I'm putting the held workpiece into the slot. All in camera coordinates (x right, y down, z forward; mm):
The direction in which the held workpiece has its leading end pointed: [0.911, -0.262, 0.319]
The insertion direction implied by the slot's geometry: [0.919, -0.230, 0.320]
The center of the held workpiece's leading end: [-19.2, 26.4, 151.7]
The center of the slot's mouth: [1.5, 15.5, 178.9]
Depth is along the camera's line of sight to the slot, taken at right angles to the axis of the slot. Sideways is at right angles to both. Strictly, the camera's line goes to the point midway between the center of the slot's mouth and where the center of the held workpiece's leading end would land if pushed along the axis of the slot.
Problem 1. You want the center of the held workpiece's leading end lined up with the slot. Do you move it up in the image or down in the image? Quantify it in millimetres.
7.5 mm up
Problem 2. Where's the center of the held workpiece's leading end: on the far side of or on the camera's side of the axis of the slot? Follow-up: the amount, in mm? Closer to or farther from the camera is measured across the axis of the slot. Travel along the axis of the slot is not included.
17.8 mm to the camera's side
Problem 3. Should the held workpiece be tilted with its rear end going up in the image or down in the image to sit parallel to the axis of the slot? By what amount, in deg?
1.9° up
